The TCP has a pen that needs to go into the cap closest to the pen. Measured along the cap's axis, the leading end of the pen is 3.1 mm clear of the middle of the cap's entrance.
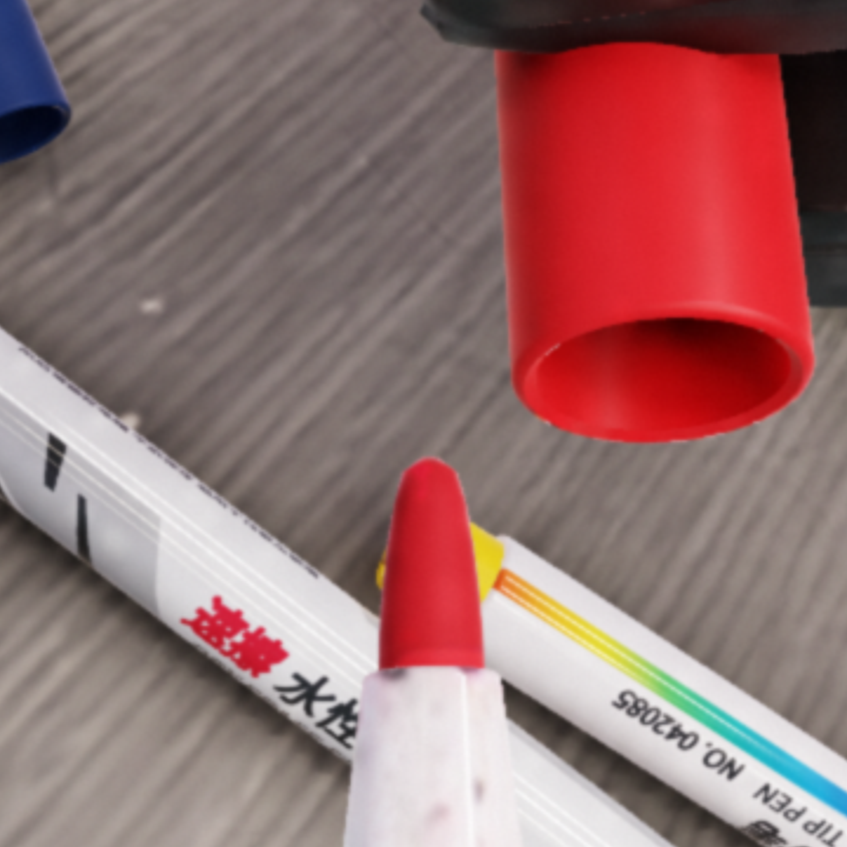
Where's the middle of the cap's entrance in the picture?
(662, 383)
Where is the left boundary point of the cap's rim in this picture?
(533, 388)
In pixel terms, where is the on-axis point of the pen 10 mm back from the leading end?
(432, 770)
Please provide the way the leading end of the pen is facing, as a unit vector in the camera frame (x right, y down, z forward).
[-0.02, -0.92, 0.40]
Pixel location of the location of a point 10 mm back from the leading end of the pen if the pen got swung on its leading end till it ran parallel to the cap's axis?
(429, 760)
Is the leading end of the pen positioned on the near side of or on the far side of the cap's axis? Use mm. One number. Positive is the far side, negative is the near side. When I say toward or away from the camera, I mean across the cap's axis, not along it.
-1
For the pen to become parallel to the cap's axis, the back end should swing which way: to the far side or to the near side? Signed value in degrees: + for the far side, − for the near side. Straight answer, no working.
-11
